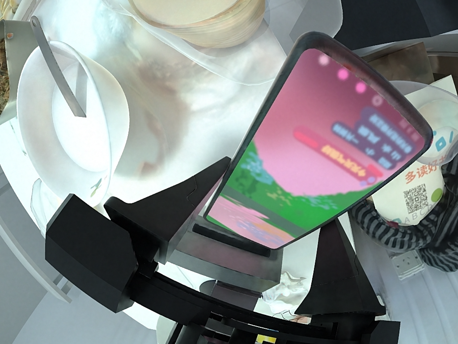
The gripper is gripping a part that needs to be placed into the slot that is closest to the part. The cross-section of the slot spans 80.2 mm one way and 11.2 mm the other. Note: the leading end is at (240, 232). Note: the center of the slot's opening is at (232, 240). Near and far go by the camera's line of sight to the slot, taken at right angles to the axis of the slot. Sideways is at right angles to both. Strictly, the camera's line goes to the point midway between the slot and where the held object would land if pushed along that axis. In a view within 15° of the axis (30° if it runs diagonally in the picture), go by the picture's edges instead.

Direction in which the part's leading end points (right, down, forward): [-0.32, 0.56, 0.77]

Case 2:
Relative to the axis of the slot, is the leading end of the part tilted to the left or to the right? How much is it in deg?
7 deg left

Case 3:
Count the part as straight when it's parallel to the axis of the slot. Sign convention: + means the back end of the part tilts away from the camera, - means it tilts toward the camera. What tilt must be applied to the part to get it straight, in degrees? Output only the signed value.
+6

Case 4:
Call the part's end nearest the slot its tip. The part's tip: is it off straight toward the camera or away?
Away, by 6°.
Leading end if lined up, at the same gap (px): (236, 236)
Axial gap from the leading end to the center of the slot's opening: 10.7 mm

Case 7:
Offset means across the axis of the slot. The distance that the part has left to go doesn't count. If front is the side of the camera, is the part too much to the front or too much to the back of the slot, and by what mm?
Too much to the back, 6.2 mm.

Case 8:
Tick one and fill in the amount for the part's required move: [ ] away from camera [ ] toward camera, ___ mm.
Toward camera, 6.2 mm
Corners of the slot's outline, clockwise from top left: (195, 221), (270, 248), (269, 258), (191, 231)
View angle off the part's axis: 29 deg

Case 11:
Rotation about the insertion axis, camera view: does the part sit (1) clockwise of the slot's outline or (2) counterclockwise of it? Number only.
1
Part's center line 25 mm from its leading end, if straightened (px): (250, 218)
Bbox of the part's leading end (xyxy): [204, 212, 274, 250]
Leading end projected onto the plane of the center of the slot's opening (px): (237, 237)
